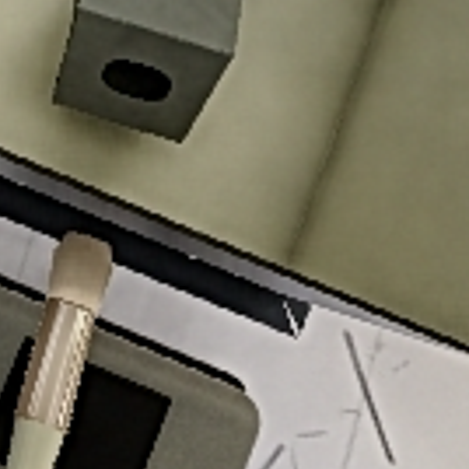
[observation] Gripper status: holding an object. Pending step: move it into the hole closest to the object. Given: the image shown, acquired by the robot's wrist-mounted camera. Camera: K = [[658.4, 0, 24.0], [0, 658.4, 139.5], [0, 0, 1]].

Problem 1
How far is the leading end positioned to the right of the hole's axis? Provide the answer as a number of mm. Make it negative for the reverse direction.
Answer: -2.1
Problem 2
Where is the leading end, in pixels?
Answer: [88, 241]
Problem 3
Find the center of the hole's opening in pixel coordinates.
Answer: [136, 81]
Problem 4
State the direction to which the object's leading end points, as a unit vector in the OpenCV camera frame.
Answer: [0.28, -0.74, 0.61]
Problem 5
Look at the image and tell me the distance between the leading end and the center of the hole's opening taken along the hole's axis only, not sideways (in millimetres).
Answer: 59.0
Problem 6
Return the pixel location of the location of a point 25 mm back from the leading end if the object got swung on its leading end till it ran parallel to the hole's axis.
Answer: [65, 329]
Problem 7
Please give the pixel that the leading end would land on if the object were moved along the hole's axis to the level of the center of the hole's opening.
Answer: [129, 82]
